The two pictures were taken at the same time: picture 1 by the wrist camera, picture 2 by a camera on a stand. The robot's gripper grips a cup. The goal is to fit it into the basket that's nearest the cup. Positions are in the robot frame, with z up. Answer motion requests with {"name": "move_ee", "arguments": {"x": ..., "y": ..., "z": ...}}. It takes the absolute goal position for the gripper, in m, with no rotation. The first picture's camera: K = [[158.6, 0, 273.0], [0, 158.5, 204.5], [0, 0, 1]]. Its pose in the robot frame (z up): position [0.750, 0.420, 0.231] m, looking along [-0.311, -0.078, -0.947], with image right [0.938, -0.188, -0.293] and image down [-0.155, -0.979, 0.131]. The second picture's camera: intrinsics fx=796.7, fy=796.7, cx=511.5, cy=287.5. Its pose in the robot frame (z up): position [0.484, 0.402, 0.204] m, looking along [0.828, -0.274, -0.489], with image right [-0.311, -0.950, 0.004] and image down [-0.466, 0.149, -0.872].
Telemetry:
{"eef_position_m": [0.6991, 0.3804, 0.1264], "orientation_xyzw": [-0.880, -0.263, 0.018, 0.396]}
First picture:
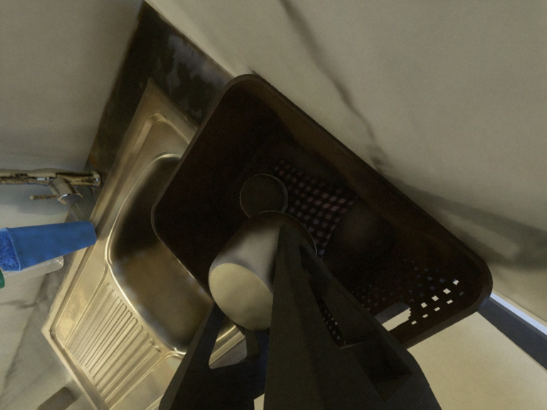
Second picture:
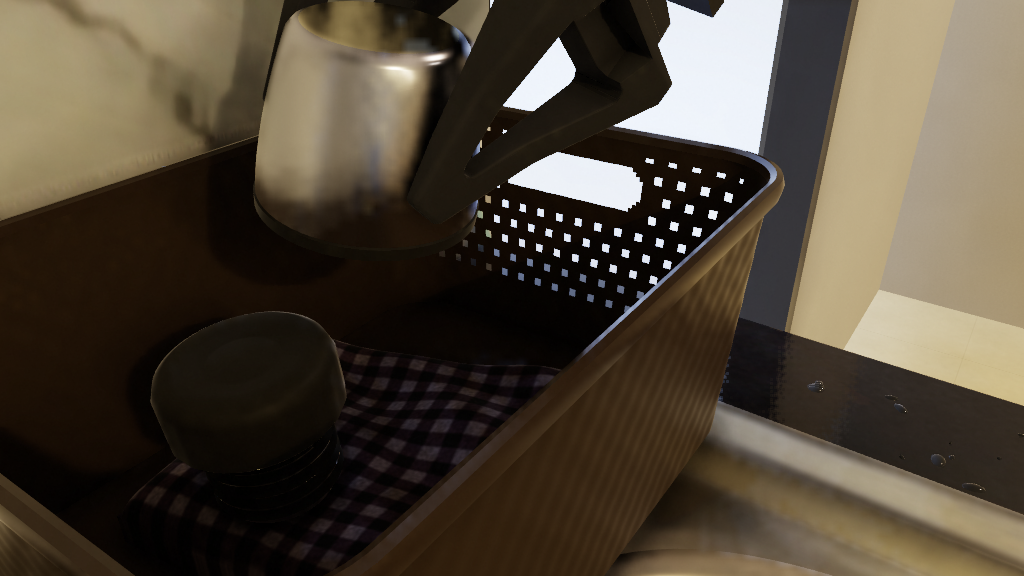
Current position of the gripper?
[0.6991, 0.3804, 0.1264]
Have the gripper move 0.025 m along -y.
{"name": "move_ee", "arguments": {"x": 0.6991, "y": 0.3554, "z": 0.1264}}
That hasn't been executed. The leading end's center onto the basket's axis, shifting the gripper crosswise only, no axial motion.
{"name": "move_ee", "arguments": {"x": 0.6965, "y": 0.3817, "z": 0.1264}}
